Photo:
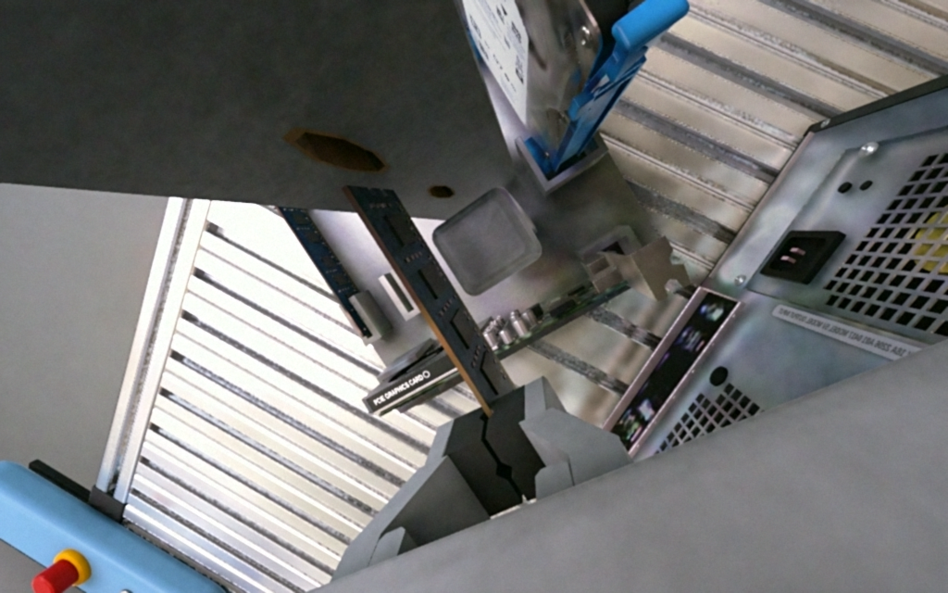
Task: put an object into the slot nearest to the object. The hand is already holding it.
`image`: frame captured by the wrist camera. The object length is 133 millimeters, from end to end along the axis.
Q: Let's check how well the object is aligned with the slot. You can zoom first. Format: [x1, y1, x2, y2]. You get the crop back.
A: [70, 10, 540, 480]
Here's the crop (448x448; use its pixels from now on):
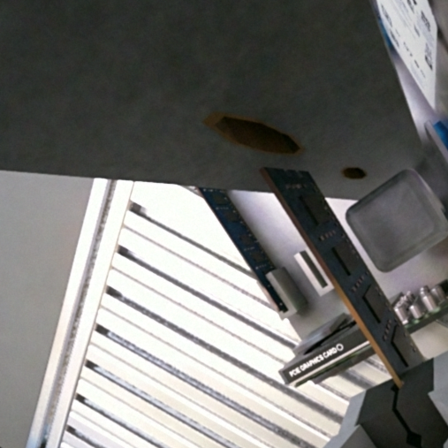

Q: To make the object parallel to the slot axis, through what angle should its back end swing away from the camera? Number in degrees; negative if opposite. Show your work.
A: Leading end at (287, 170)
50 mm back along its center line: (385, 327)
If it were straight, that would be at (389, 329)
The difference has a component of 3.2 px away from the camera
At about 0.74 px/mm, that's 3.2 / 0.74 = 4.3 mm
Its back end leans asin(4.3 / 50) = 5° that way, so its leading end points towards the camera
Answer: -5

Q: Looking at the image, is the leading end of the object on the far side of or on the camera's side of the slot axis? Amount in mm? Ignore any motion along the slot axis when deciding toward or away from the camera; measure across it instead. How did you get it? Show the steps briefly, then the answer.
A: Leading end at (287, 170), slot at (265, 139)
Gap along the axis ≈ 3.6 mm
Pushed straight in, it lands at (279, 159)
Its miss has a component of 23.7 px away from the camera
Scale that way ≈ 1.66 px/mm
Offset = 23.7 / 1.66 = 14.3 mm
Answer: Far side, 14.3 mm

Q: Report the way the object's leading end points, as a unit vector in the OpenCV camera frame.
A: [-0.52, -0.84, -0.15]

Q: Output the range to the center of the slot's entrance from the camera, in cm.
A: 8.6 cm

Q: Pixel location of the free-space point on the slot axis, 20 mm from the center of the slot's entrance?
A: (315, 217)

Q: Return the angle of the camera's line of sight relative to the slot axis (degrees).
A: 67°
